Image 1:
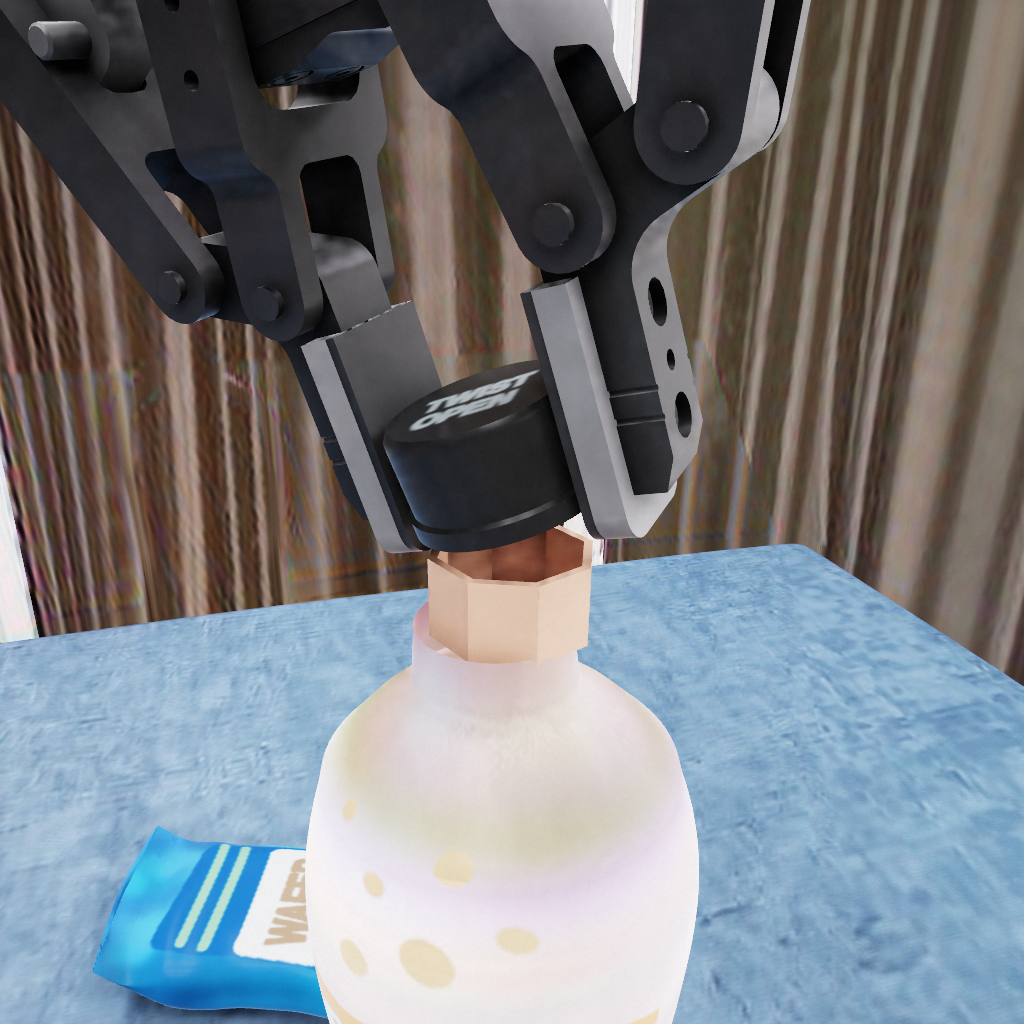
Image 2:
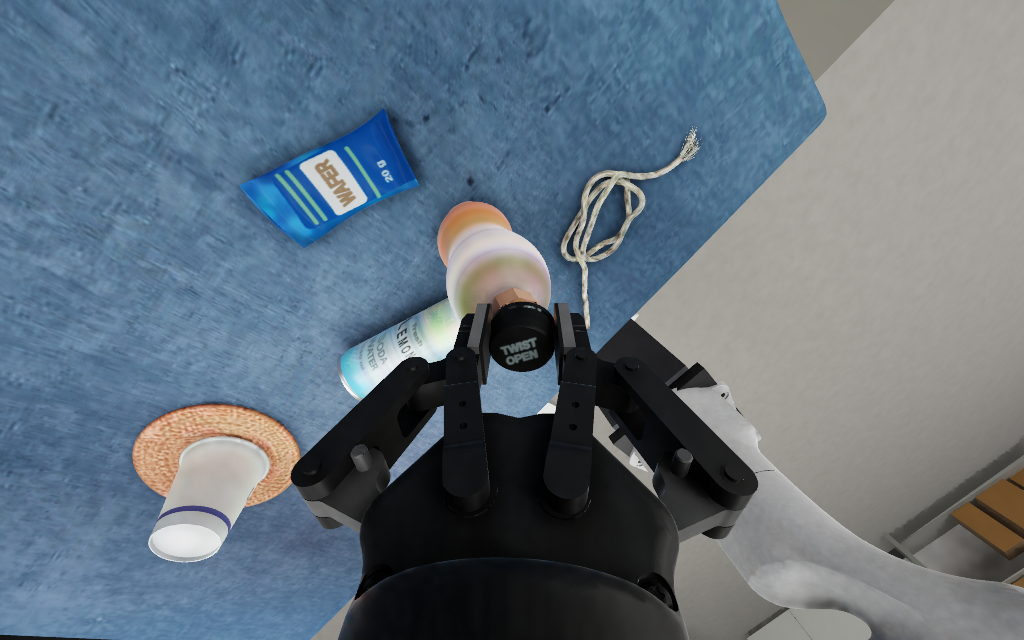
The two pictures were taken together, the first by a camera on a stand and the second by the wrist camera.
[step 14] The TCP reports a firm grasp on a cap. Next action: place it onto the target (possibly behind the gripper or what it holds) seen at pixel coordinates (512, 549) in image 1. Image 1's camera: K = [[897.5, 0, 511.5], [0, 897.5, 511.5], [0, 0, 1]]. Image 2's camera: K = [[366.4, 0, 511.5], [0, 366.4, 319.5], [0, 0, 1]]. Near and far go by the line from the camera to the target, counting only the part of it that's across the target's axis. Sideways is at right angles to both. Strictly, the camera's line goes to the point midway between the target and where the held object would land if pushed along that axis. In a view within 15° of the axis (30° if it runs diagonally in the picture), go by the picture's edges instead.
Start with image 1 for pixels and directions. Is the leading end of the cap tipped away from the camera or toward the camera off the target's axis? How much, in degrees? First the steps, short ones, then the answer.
If it were straight, the cap would be seen about 69° from end-on
It's seen about 68° from end-on
Its tail end leans 69 - 68 = 1° toward the camera, so its leading end points away from the camera
=> 1° away

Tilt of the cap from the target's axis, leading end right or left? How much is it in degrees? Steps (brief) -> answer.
Leading end at x=514, y=497
10 mm back along its center line: x=493, y=440
If it were straight, that would be at x=515, y=436
The difference has a component of 21.8 px left
At about 6.54 px/mm, that's 21.8 / 6.54 = 3.3 mm
Its tail end leans asin(3.3 / 10) = 19° that way, so its leading end points right
=> 19° right
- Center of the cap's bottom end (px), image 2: x=522, y=327
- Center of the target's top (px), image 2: x=518, y=320
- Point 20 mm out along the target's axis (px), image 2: x=529, y=339
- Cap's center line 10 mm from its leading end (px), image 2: x=522, y=340
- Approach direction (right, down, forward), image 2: [-0.23, -0.45, 0.86]
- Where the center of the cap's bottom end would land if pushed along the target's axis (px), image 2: x=518, y=319
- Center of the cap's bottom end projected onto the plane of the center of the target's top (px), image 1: x=513, y=547

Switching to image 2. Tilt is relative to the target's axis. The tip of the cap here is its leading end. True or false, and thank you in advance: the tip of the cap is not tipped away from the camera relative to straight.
True
